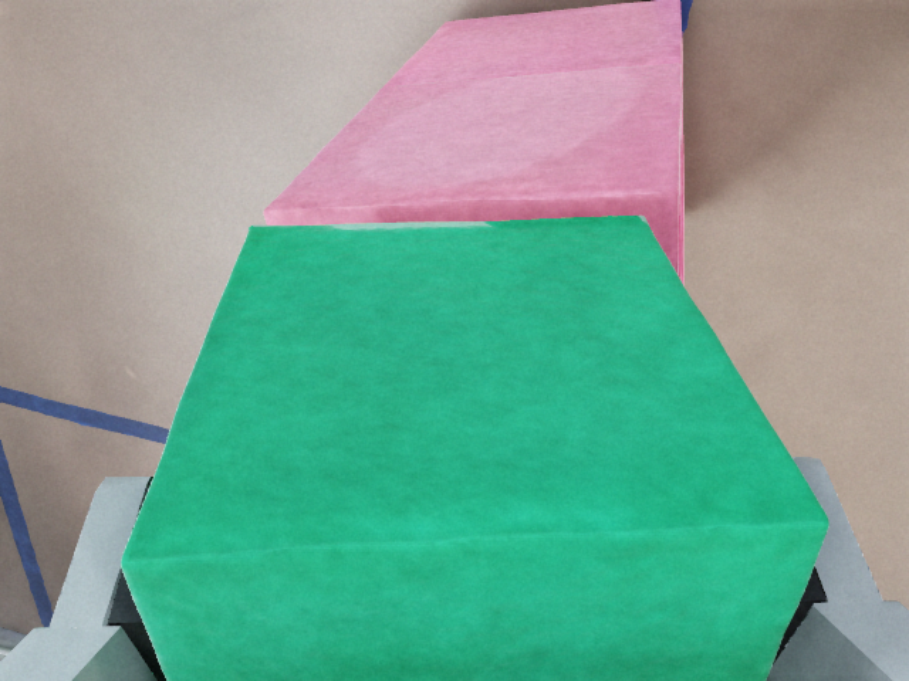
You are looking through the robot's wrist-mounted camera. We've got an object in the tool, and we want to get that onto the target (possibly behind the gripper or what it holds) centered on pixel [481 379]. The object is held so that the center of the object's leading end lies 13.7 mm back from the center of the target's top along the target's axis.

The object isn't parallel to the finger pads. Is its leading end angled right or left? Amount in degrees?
Right, 0.7°

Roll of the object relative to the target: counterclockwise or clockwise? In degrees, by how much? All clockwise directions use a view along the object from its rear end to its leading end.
Clockwise, 7.3°

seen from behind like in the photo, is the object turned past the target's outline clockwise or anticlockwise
clockwise

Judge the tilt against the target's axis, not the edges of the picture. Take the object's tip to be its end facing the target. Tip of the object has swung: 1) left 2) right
1

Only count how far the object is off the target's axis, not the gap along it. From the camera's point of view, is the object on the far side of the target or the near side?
The near side

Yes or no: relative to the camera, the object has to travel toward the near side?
No

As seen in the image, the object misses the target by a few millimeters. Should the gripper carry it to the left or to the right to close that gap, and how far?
To the right, 3.4 mm

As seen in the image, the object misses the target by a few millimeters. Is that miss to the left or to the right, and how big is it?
To the left, 3.4 mm

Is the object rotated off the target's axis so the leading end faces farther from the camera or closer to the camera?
Farther

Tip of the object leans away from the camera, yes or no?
Yes
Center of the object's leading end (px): [450, 394]
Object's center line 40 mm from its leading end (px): [454, 656]
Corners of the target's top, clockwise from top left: [257, 207], [680, 192], [676, 529], [347, 505]
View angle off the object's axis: 37.8°
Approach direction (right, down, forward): [0.23, -0.56, 0.79]
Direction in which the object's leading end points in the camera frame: [-0.01, -0.56, 0.83]
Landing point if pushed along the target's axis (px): [472, 336]
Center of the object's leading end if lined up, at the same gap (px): [461, 438]
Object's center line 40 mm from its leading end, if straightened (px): [352, 653]
